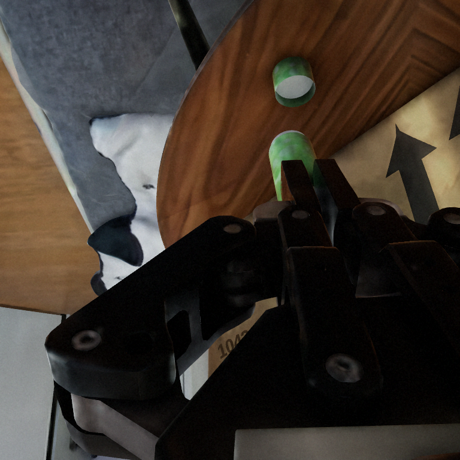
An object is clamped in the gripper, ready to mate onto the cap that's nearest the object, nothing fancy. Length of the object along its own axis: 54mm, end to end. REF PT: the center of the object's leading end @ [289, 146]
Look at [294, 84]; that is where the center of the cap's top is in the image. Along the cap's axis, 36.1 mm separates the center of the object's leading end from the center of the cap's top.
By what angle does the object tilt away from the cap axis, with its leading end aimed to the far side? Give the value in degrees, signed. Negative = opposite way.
18
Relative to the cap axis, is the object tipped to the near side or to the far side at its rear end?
Near side
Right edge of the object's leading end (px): [308, 142]
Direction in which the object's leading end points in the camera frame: [-0.05, -0.63, 0.78]
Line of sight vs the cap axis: 42°
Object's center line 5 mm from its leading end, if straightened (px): [290, 155]
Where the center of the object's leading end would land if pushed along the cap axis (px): [279, 87]
